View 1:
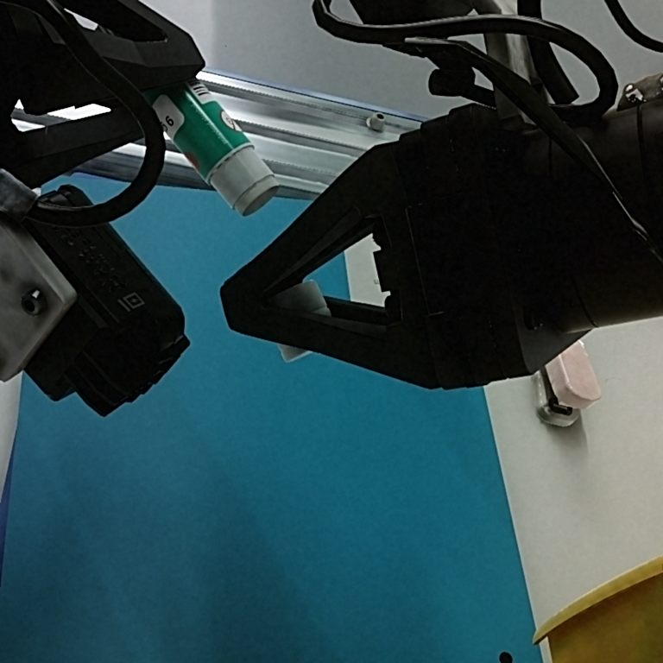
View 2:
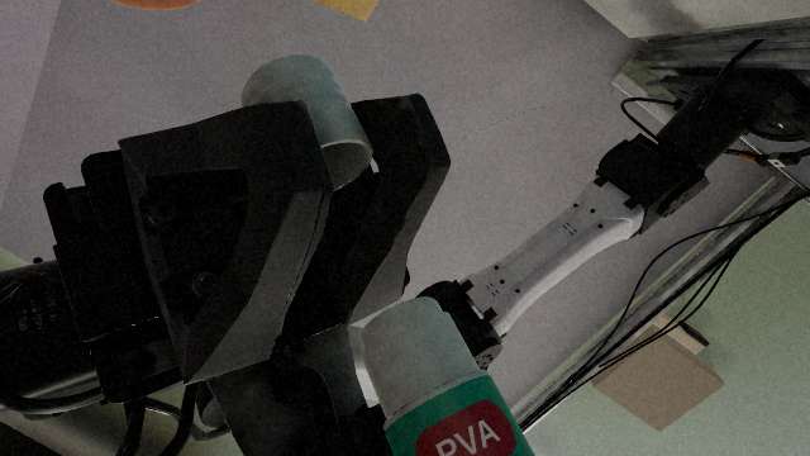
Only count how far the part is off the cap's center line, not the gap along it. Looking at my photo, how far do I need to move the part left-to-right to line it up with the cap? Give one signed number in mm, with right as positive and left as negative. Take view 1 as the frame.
-5.1 mm

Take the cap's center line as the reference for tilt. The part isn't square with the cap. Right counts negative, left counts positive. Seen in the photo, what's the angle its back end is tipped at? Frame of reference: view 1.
14°

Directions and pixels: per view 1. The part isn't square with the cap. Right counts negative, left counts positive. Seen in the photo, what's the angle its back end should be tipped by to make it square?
-14°

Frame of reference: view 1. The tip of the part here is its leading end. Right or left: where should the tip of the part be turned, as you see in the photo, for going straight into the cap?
left
